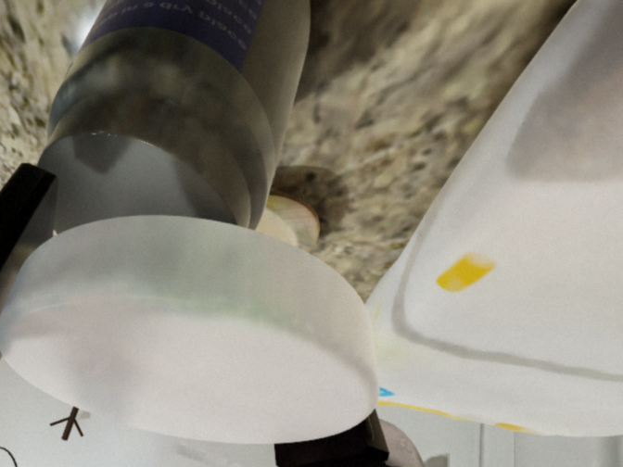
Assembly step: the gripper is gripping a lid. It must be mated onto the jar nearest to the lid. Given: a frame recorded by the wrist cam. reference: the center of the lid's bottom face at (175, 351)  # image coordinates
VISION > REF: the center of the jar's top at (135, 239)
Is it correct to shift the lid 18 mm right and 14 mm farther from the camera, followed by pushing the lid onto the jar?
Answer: No. That move goes the wrong way. Swing the lid's tail end 5° left and 11° farther from the camera, pivoting on its leading end. Move the lid 18 mm left and 14 mm farther from the camera. Then slide it straight on.

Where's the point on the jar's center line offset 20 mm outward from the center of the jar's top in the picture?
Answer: (109, 301)

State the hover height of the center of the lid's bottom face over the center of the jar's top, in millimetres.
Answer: 31 mm

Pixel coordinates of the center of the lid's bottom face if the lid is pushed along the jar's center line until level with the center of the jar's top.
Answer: (214, 232)

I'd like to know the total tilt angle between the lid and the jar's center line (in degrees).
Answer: 12°
